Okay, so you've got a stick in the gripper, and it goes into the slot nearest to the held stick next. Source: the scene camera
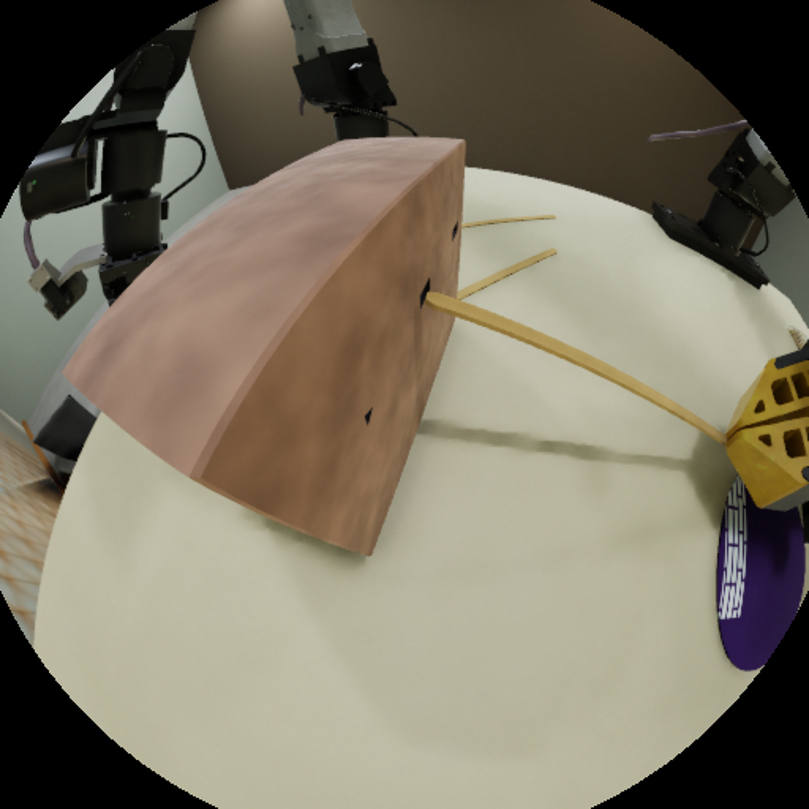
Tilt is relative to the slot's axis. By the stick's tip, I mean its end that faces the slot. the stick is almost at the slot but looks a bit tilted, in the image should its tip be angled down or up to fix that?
its tip should be angled down.
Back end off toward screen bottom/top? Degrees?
Toward screen bottom, 8°
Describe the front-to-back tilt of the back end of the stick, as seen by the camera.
Leaning away from the camera
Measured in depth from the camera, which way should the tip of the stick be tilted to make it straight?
Away from the camera
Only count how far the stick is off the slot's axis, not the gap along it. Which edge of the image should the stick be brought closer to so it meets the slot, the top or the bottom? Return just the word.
top
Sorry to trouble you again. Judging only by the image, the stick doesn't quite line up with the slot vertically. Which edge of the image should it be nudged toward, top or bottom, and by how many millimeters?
Top, 1.3 mm
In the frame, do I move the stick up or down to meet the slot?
up
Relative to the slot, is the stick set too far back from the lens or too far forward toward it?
Too far forward toward the lens, 8.9 mm.
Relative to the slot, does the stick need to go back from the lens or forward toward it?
Back from the lens, 8.9 mm.
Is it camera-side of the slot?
Yes.
